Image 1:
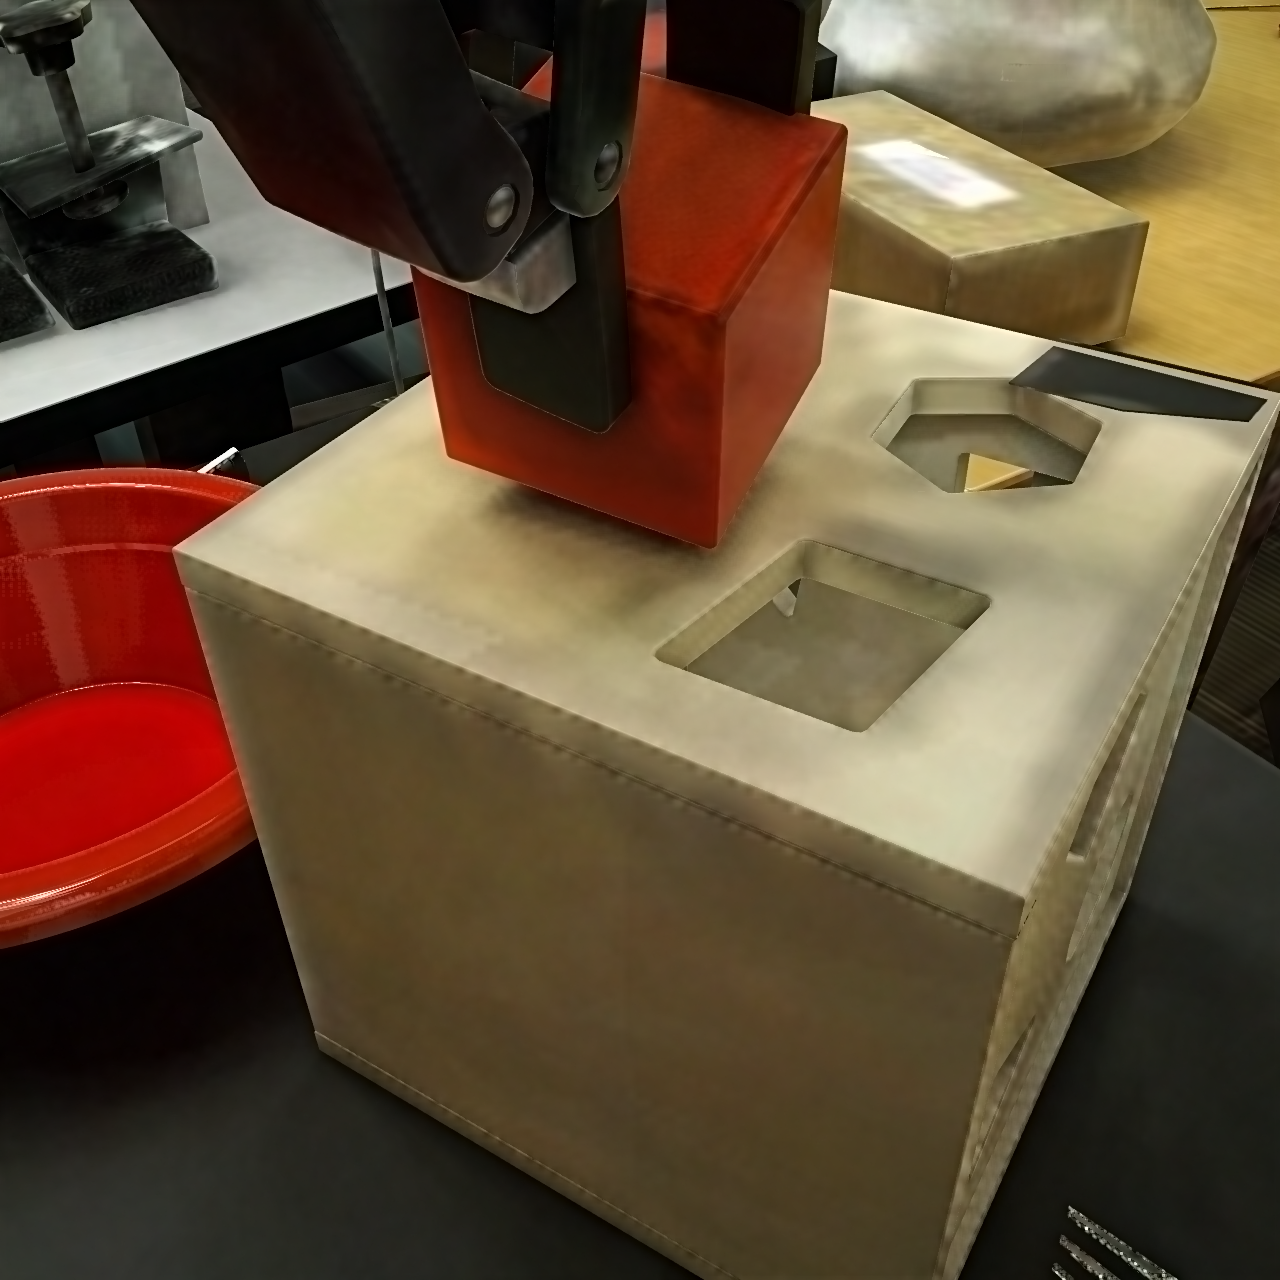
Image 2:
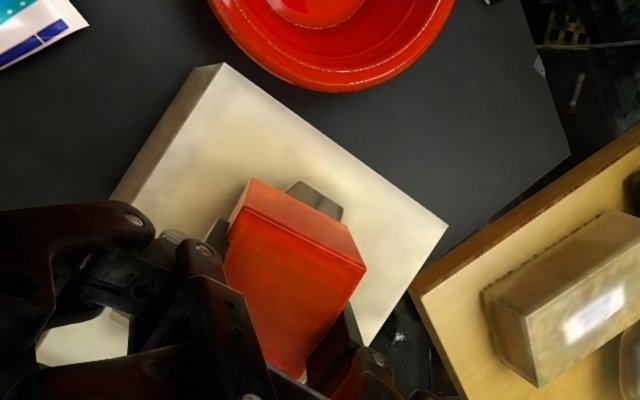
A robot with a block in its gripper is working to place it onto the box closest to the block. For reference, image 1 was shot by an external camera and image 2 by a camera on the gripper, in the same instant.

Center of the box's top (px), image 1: (764, 464)
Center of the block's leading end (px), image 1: (637, 410)
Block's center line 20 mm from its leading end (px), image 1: (635, 317)
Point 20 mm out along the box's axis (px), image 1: (768, 358)
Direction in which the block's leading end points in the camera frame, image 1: [0.02, 0.58, 0.81]
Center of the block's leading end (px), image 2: (274, 249)
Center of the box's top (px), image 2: (267, 284)
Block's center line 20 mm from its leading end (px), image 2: (273, 267)
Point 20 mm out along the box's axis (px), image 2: (279, 304)
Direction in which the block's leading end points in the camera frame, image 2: [-0.08, -0.25, 0.97]
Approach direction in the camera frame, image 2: [-0.34, -0.25, 0.91]
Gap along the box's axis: 11.2 mm
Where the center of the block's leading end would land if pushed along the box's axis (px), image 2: (268, 240)
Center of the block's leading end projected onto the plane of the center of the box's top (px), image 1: (639, 468)
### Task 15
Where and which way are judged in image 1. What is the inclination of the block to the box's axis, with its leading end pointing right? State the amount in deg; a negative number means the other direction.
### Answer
-0.6
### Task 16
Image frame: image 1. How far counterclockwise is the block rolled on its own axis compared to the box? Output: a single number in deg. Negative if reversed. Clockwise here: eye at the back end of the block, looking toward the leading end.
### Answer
6.0
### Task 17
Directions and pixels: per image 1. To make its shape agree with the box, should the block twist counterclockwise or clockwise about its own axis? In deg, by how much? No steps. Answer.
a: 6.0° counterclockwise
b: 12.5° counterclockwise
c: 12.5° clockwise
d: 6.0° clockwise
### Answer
d
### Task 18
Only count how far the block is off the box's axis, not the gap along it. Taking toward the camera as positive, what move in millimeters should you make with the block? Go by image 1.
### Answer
-1.6 mm
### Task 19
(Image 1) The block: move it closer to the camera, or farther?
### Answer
Farther
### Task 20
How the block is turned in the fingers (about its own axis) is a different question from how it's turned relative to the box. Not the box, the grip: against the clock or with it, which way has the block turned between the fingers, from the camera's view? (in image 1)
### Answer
against
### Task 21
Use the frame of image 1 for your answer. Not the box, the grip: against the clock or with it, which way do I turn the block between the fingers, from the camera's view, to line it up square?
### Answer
with
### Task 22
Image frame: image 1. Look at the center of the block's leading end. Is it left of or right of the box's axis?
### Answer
Left
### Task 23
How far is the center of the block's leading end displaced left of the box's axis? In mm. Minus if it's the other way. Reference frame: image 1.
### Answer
21.3
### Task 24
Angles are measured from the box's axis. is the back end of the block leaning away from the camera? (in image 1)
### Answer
no
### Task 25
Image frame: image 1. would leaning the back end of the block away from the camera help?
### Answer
yes
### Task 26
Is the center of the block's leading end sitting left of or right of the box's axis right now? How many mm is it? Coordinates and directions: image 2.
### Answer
0.8 mm right
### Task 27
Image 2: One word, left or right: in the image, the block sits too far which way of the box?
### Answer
right
